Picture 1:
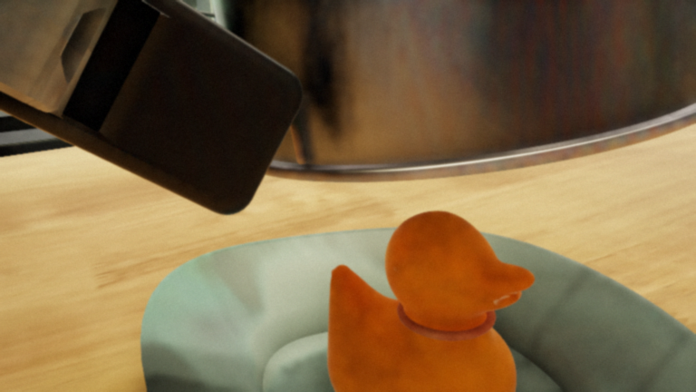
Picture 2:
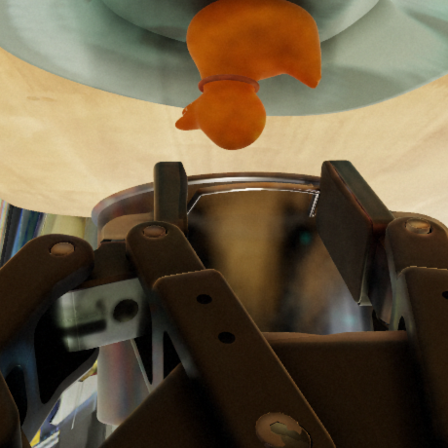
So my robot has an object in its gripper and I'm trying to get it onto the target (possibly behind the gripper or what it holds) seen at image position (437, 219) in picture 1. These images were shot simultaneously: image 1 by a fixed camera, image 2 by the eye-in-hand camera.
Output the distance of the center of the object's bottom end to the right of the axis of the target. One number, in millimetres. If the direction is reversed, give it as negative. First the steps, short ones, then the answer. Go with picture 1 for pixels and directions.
Leading end at [463, 110], target at [437, 219]
Gap along the axis ≈ 23.0 mm
Pushed straight on, it lands at [459, 213]
Its miss has a component of 21.6 px right
Scale that way ≈ 4.64 px/mm
Offset = 21.6 / 4.64 = 4.7 mm
So: 4.7
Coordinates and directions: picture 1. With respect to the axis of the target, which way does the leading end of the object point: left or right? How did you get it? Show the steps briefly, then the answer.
Leading end at [463, 110]
10 mm back along its center line: [457, 62]
If it were straight, that would be at [465, 61]
The difference has a component of 7.5 px left
At about 5.01 px/mm, that's 7.5 / 5.01 = 1.5 mm
Its back end leans asin(1.5 / 10) = 9° that way, so its leading end points right
So: right
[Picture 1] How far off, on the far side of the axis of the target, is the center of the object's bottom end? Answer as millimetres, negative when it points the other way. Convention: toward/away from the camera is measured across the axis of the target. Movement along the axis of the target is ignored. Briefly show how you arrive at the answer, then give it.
Picture 1: leading end at [463, 110], target at [437, 219]
Picture 2: leading end at [226, 212], target at [230, 145]
Let g be the gap along the axis, d the offset away from picture 1's camera, and s the offset to the right in picture 1
s ≈ 4.7 mm
In picture 1 it looks 22.8 mm out along the axis: 0.92 g + 0.38 d - 0.01 s = 22.8
In picture 2 it looks 0.0 mm across the axis (right is positive): 0.74 d - 0.67 s = 0.0
Solving: g = 23.1 mm, d = 4.3 mm
So: 4.3
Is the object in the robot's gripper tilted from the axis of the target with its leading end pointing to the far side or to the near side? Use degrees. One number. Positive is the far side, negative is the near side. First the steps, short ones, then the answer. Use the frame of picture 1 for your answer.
Leading end at [463, 110]
10 mm back along its center line: [457, 62]
If it were straight, that would be at [465, 61]
The difference has a component of 0.2 px to the far side
At about 0.69 px/mm, that's 0.2 / 0.69 = 0.3 mm
Its back end leans asin(0.3 / 10) = 2° that way, so its leading end points to the near side
So: -2
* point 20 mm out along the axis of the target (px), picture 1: [439, 129]
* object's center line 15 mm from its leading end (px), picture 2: [228, 254]
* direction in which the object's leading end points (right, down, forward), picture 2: [-0.02, -0.95, 0.31]
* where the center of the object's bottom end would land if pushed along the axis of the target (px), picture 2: [230, 150]
